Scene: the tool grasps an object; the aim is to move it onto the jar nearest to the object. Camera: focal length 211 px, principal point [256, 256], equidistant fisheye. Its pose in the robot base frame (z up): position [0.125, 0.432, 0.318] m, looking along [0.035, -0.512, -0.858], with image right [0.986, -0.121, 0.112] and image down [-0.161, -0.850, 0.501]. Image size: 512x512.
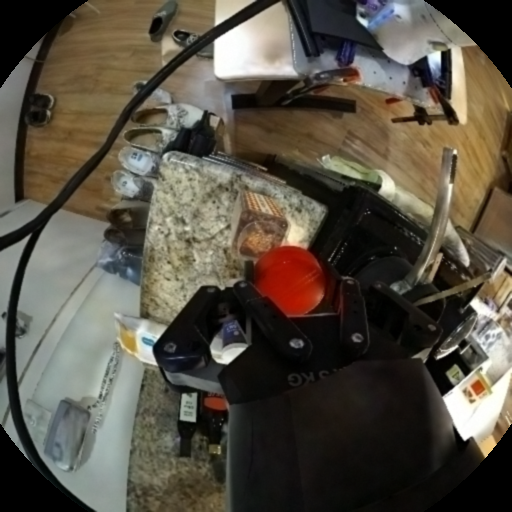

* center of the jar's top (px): [265, 254]
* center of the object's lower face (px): [286, 276]
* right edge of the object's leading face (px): [318, 266]
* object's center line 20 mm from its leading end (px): [290, 291]
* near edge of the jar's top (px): [256, 231]
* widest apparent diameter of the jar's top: 52 px
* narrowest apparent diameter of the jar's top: 45 px
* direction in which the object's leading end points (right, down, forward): [-0.04, -0.45, 0.89]
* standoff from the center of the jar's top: 36.9 mm
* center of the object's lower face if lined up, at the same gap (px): [271, 276]
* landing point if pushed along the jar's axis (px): [277, 254]

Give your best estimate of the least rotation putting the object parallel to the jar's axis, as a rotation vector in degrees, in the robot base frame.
[4, 4, 0]

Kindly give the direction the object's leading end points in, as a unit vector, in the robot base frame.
[0.07, -0.06, -1.00]

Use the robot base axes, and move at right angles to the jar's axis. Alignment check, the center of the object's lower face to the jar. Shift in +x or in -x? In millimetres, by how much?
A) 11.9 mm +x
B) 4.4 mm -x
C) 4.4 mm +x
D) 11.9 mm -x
D

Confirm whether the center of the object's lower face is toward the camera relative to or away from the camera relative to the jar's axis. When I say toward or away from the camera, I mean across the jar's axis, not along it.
away

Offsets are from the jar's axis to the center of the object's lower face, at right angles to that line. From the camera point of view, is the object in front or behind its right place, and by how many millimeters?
Behind, 4.9 mm

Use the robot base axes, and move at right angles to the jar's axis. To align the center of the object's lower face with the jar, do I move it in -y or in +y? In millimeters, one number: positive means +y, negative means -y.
2.6

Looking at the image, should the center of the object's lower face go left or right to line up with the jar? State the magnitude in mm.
left, 11.1 mm
